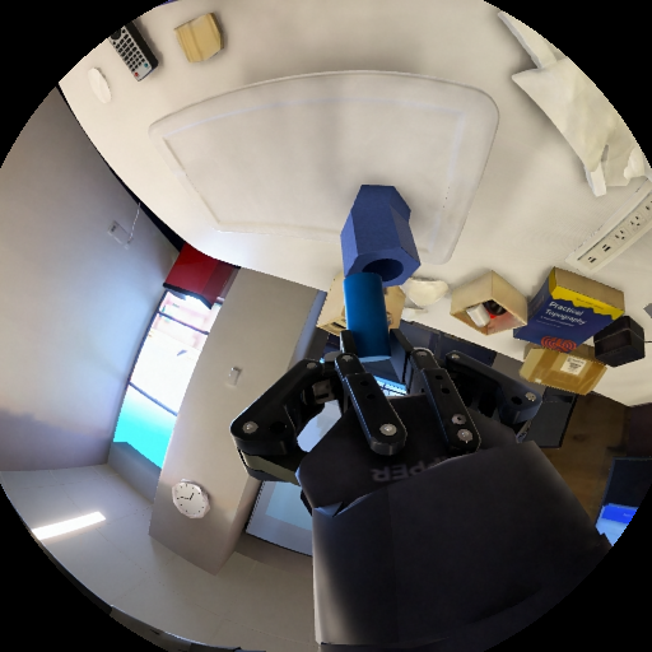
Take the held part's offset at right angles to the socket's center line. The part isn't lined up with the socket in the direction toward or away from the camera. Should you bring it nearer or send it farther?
Farther
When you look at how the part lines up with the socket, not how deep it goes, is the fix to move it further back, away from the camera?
Yes
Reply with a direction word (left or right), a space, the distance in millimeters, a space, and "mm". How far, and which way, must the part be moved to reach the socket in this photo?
right 17 mm
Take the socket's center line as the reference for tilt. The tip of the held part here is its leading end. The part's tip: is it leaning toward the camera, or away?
toward
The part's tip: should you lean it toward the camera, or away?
away
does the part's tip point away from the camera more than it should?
no
